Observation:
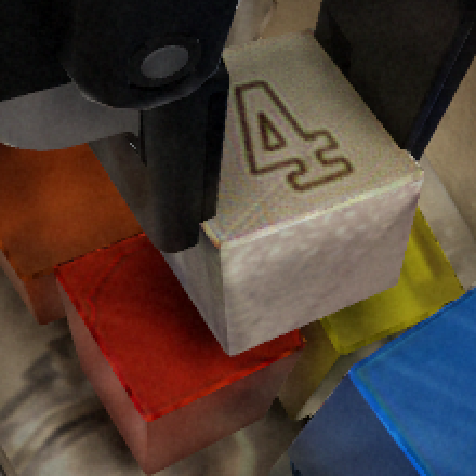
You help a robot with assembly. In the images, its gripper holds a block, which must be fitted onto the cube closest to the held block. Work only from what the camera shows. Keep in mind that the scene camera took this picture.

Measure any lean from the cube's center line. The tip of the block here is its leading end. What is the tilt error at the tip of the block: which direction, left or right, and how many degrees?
Right, 9°
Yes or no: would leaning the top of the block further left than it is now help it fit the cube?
no
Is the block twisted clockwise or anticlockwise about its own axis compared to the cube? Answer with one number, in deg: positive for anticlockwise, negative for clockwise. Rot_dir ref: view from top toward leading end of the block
-2
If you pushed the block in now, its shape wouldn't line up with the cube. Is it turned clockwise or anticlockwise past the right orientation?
It's turned clockwise past it.
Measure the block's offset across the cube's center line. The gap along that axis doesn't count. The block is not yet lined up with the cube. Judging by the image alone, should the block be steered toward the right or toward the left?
Toward the left
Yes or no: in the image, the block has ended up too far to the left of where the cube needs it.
No
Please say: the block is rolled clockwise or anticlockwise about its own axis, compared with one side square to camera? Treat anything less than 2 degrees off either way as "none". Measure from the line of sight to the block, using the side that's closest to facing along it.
Anticlockwise
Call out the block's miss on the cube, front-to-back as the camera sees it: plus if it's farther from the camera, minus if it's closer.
+7.9 mm
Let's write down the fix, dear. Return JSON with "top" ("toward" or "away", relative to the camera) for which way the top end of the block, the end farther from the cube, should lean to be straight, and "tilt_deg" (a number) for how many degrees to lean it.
{"top": "toward", "tilt_deg": 11}
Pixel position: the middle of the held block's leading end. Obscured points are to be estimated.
(270, 250)
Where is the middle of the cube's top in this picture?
(187, 306)
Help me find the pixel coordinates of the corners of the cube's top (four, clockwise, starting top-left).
(48, 264), (224, 201), (311, 344), (145, 424)
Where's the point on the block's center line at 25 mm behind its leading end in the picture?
(270, 138)
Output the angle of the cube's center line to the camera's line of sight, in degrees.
20 degrees
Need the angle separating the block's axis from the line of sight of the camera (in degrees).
36 degrees
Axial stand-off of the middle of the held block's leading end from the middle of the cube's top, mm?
12.2 mm
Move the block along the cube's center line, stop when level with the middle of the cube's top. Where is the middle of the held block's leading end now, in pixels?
(261, 278)
